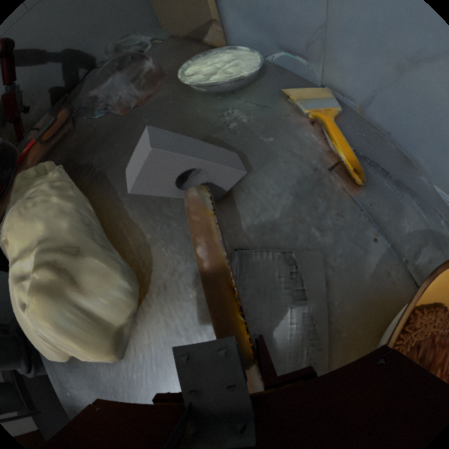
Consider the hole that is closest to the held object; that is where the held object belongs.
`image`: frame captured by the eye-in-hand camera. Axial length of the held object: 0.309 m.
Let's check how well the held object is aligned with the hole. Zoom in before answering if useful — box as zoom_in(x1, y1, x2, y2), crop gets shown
zoom_in(130, 100, 300, 270)
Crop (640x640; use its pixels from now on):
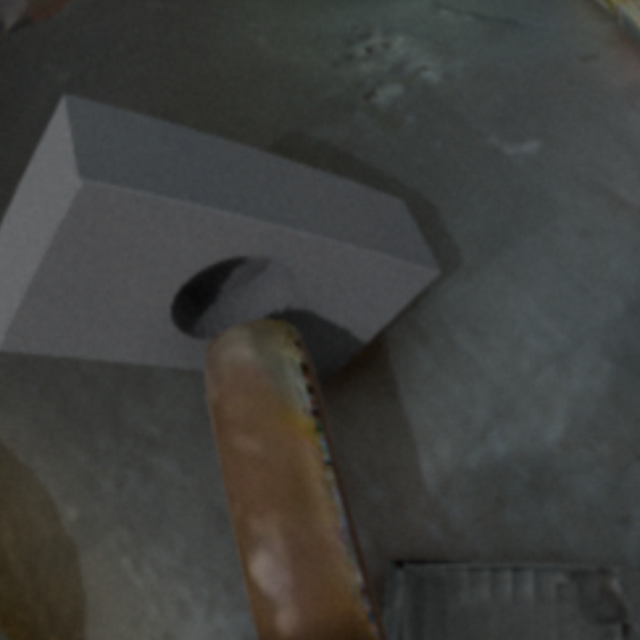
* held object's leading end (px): [250, 340]
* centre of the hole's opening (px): [234, 300]
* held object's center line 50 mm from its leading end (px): [296, 525]
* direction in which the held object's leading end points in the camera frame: [-0.26, -0.90, 0.34]
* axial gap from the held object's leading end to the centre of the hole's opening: 6.8 mm
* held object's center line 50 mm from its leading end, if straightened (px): [312, 517]
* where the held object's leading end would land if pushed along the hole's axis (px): [243, 320]
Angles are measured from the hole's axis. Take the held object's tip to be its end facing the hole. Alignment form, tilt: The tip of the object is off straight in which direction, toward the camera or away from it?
The tip is off straight by 2° toward the camera.
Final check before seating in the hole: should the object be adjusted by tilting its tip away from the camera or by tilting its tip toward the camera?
It should be adjusted by tilting its tip 2° away from the camera.
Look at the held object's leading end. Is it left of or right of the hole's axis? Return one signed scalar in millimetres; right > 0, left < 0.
0.6
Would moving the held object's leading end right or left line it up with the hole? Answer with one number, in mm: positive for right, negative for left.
-0.6
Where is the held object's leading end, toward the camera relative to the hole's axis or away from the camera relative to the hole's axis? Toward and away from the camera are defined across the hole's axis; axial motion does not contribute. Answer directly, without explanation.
away
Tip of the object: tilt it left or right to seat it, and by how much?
Left by 5°
